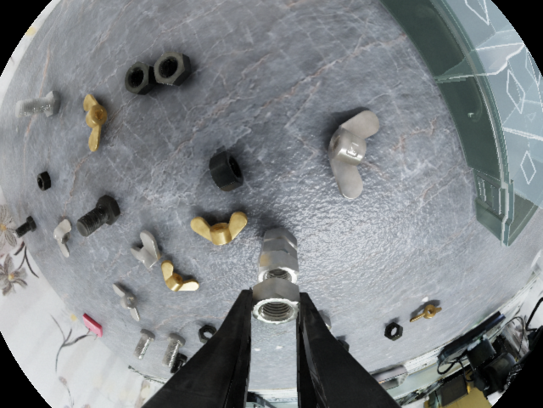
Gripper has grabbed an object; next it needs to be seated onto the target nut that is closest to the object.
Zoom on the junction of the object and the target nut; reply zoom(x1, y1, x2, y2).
zoom(230, 230, 330, 330)
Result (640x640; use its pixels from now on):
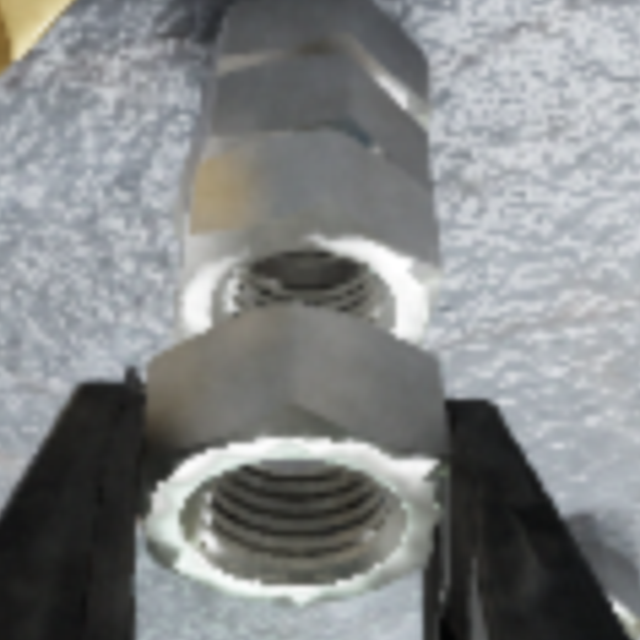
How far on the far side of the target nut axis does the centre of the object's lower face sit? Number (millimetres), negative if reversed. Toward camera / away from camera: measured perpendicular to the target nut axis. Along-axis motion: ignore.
-2
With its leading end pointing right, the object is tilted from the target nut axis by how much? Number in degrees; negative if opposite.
-1
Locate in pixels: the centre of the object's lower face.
[294, 404]
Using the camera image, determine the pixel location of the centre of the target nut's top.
[301, 317]
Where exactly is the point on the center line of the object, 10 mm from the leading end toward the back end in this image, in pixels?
[293, 497]
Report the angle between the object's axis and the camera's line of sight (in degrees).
48°
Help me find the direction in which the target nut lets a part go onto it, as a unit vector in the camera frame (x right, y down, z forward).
[0.05, -0.40, 0.91]
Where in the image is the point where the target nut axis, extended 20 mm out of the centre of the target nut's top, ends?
[295, 487]
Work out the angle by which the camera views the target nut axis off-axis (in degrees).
45°
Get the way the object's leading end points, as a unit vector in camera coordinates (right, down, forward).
[0.02, -0.40, 0.92]
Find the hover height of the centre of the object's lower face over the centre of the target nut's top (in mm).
12 mm
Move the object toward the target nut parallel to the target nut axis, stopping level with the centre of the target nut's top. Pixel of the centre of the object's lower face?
[298, 303]
